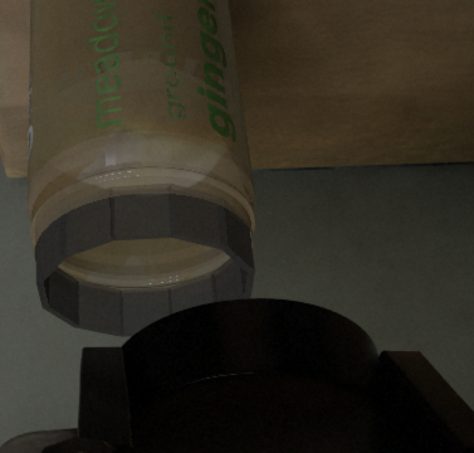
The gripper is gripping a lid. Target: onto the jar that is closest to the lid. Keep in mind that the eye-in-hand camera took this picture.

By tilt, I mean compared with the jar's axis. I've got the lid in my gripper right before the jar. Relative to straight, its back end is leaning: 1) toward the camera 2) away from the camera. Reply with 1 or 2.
1
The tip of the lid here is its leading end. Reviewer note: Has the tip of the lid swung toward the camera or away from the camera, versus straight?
The tip has swung 9° away from the camera.
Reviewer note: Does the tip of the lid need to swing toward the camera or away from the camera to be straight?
The tip needs to swing 9° toward the camera.
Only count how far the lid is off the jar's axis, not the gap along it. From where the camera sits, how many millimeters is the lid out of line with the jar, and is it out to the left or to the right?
17 mm, to the right
